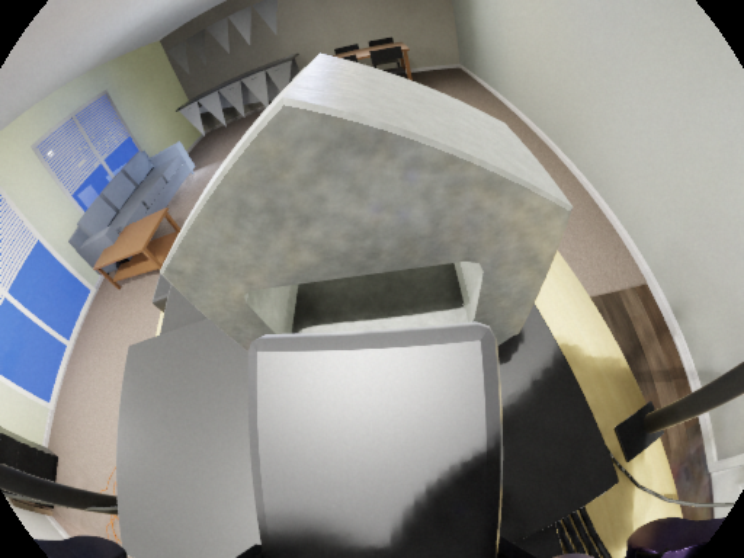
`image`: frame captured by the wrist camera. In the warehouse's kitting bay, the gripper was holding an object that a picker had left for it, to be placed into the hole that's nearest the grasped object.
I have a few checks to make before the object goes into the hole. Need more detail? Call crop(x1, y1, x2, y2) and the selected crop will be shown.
crop(160, 98, 620, 558)
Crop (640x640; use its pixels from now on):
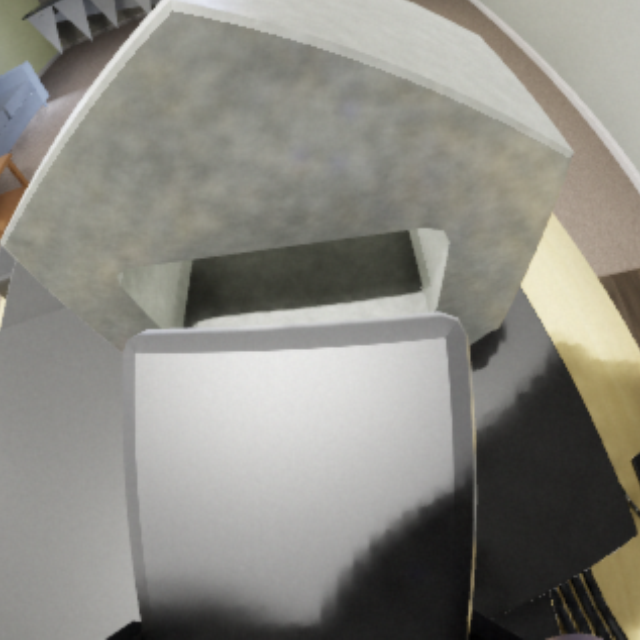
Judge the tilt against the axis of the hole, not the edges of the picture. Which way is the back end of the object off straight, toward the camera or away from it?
Away from the camera, by 19°.
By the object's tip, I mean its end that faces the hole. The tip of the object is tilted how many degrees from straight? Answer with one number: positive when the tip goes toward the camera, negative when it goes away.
+19°
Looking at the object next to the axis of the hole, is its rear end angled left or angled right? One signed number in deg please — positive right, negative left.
1
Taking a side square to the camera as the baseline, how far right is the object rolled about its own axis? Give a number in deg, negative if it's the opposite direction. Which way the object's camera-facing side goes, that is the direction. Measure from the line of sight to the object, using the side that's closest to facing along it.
-9
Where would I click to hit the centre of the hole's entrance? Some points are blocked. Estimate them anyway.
[286, 299]
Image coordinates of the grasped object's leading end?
[295, 331]
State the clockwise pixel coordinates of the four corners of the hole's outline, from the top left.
[107, 271], [452, 224], [434, 318], [178, 346]
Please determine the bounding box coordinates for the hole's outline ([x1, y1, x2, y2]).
[107, 224, 452, 346]
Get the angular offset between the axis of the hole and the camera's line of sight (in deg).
59
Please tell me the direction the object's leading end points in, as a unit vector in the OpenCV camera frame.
[-0.04, -0.95, 0.31]
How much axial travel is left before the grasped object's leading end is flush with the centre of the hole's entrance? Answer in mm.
6.7 mm
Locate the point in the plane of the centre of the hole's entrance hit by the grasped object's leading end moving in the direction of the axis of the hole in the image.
[294, 304]
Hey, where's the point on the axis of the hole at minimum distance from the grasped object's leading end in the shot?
[286, 328]
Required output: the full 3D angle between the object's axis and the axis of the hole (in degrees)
19
